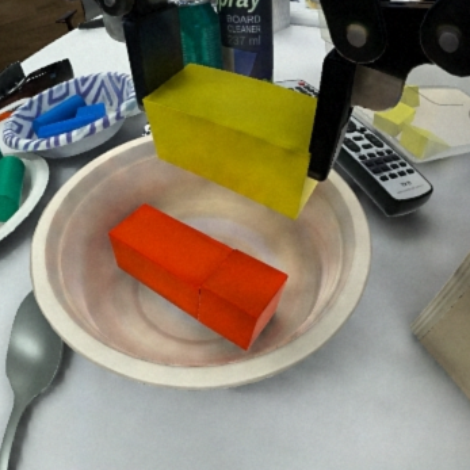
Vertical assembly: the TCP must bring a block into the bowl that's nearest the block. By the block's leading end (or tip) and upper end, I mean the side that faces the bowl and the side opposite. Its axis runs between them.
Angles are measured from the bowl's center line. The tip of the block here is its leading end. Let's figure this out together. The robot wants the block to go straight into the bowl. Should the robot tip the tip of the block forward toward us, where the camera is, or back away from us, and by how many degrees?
Forward toward us, 8.9 degrees.

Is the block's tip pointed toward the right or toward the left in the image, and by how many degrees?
Toward the right, 1.7°

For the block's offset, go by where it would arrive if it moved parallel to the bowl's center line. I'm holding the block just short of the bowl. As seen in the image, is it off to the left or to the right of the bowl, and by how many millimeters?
To the right, 19 mm
